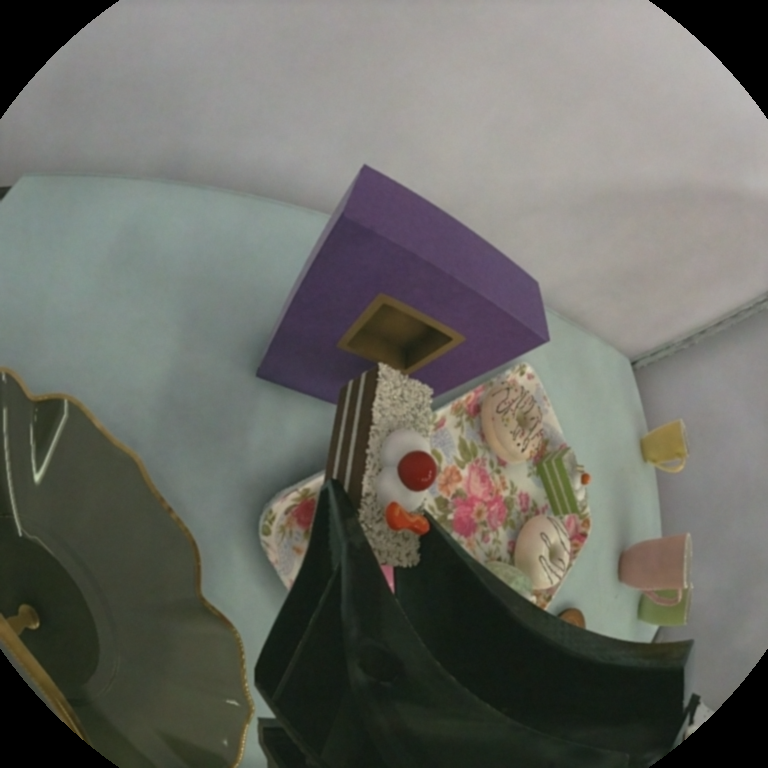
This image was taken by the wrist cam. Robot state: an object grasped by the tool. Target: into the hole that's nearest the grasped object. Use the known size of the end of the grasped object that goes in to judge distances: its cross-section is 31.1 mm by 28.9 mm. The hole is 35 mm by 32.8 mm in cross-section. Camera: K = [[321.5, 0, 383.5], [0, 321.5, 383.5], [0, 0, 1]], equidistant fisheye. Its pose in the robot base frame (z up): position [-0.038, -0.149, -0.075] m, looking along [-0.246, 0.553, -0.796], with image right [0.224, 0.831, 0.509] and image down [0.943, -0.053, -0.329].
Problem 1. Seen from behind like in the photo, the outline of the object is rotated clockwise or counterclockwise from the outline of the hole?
clockwise
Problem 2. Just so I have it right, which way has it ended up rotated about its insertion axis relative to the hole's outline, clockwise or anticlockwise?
Clockwise
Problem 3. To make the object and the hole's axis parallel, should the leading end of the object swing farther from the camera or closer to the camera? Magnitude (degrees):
1° closer
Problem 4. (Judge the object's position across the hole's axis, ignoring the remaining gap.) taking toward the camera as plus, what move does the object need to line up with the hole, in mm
+13.9 mm
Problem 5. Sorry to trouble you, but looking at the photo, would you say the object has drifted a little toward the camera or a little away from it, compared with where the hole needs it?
away
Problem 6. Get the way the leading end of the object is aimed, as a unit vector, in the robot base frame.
[-0.92, 0.38, -0.02]
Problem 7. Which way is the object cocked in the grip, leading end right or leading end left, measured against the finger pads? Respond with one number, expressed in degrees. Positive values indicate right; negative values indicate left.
-1
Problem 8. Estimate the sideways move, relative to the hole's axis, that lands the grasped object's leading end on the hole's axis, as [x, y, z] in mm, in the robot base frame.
[-1.8, -4.2, 13.3]
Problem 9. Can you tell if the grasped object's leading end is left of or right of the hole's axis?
Left
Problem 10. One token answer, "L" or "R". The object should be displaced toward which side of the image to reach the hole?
R
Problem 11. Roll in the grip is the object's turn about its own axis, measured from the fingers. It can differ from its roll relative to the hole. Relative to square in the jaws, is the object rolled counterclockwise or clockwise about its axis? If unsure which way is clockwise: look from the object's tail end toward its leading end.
Clockwise
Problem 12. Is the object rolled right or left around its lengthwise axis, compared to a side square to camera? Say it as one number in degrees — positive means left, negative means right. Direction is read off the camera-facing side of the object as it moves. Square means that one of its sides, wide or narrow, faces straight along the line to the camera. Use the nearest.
-35
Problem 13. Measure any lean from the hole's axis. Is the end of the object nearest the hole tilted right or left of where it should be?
left
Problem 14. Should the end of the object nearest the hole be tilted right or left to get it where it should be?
right
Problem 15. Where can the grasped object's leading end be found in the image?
[385, 385]
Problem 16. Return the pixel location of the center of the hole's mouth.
[396, 341]
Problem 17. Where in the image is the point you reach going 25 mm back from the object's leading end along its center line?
[378, 441]
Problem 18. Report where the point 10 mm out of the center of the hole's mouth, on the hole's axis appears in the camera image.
[393, 361]
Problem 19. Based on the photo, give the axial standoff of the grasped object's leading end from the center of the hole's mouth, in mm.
14.0
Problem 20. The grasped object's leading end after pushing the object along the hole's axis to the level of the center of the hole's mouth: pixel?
[389, 357]
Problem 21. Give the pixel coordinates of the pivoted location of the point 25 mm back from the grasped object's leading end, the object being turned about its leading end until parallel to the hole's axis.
[377, 441]
